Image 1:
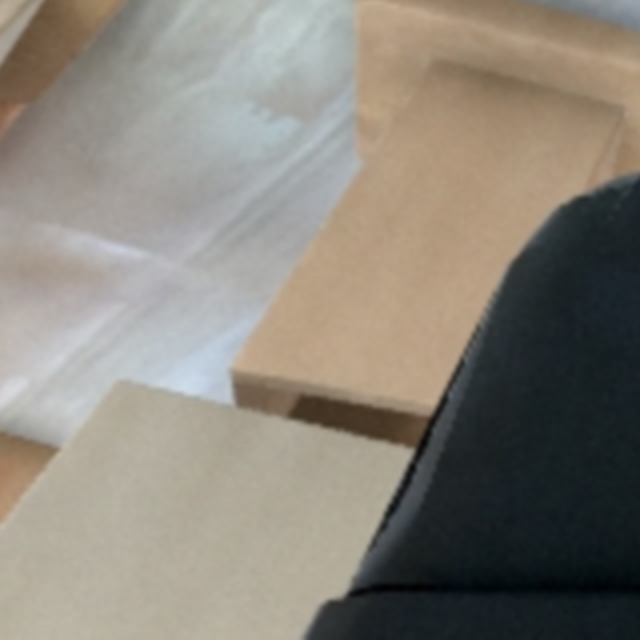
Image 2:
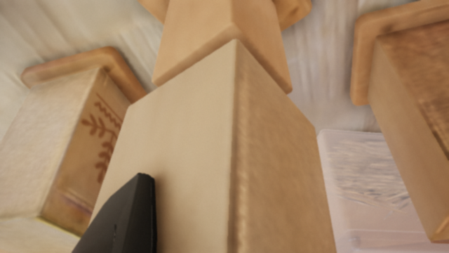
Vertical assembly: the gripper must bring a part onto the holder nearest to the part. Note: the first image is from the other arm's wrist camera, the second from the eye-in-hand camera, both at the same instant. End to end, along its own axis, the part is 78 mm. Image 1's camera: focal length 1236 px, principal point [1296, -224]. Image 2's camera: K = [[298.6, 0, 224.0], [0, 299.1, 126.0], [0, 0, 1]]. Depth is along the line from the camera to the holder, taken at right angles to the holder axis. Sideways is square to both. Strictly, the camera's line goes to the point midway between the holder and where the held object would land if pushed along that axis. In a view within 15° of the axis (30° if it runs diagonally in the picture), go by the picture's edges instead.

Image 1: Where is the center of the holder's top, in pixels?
[354, 431]

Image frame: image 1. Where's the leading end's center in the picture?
[293, 474]

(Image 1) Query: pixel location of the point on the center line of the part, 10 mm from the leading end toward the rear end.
[244, 550]

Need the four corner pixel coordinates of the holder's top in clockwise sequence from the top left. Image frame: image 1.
[224, 367], [478, 413], [466, 487], [236, 449]

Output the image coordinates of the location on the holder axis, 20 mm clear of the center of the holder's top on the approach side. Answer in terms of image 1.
[267, 589]

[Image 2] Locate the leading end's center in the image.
[223, 117]

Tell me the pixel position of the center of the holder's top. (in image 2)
[223, 87]

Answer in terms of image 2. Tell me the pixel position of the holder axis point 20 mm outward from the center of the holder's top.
[223, 140]

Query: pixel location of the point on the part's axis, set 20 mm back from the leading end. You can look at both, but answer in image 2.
[219, 173]

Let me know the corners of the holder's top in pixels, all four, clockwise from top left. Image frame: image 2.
[148, 82], [233, 20], [295, 92], [216, 133]

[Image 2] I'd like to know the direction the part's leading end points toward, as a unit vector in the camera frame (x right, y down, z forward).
[0.05, -0.78, 0.62]

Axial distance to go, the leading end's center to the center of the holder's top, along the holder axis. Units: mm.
4 mm

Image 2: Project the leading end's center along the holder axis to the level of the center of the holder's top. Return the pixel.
[223, 107]

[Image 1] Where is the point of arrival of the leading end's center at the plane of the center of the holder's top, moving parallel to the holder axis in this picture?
[312, 441]

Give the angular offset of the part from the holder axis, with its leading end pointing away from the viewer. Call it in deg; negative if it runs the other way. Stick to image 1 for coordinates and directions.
0

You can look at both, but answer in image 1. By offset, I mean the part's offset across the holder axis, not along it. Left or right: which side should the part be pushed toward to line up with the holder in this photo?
right

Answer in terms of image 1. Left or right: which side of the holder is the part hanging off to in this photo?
left

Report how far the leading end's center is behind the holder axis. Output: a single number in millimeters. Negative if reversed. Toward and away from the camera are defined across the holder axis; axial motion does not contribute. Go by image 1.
8

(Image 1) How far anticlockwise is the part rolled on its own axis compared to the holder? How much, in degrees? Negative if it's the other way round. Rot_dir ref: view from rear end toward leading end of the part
-1

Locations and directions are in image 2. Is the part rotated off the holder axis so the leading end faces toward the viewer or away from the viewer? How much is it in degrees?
2° toward

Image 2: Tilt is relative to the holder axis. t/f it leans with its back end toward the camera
false
